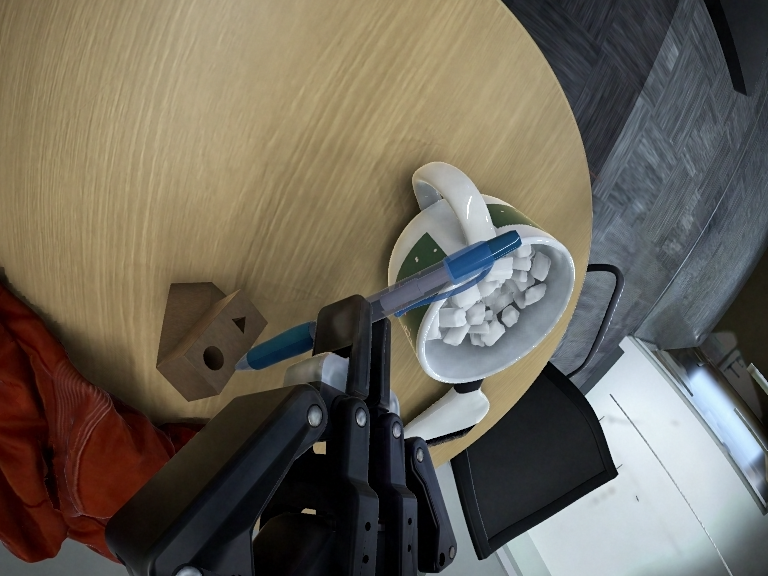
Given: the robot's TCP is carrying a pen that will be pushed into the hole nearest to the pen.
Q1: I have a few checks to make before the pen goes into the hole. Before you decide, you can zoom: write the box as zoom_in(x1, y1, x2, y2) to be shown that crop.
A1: zoom_in(180, 300, 300, 420)
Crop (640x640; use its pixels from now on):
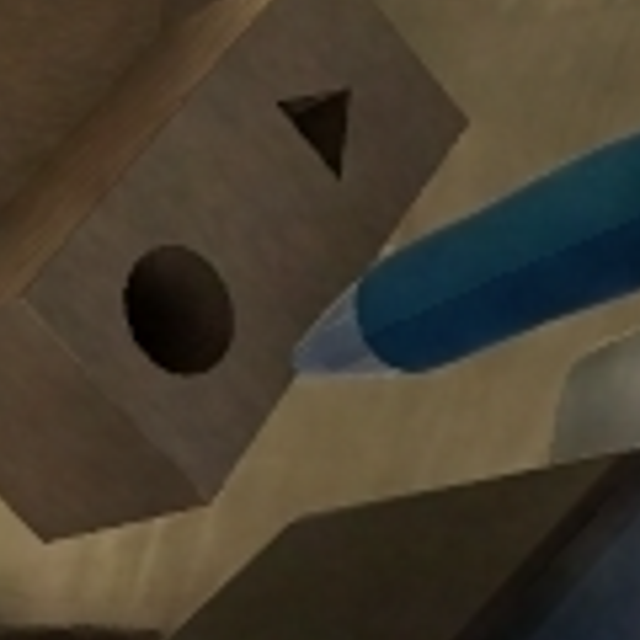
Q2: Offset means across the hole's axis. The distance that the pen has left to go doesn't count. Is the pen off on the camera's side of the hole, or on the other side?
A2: the other side
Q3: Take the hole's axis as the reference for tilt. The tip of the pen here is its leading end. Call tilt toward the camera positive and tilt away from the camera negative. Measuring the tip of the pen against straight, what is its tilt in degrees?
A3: +4°
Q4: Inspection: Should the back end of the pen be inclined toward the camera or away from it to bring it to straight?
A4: The back end should be inclined 4° toward the camera.
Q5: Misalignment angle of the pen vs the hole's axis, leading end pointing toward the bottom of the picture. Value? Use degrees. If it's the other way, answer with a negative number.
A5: +4
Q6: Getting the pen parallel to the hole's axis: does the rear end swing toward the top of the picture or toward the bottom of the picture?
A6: Down
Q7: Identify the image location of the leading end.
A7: (295, 365)
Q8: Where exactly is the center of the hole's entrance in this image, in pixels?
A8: (180, 310)
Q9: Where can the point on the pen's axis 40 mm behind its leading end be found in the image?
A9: (606, 227)
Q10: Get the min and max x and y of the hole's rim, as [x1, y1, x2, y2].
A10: [124, 245, 233, 376]
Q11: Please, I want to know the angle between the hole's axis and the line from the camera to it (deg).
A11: 35°
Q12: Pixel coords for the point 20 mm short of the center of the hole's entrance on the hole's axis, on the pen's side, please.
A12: (300, 264)
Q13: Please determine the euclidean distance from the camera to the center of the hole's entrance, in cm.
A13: 18.6 cm
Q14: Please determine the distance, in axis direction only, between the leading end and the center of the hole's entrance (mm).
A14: 11.5 mm
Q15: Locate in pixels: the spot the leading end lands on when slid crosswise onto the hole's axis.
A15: (246, 284)
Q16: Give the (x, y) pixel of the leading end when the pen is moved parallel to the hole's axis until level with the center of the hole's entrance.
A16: (227, 387)
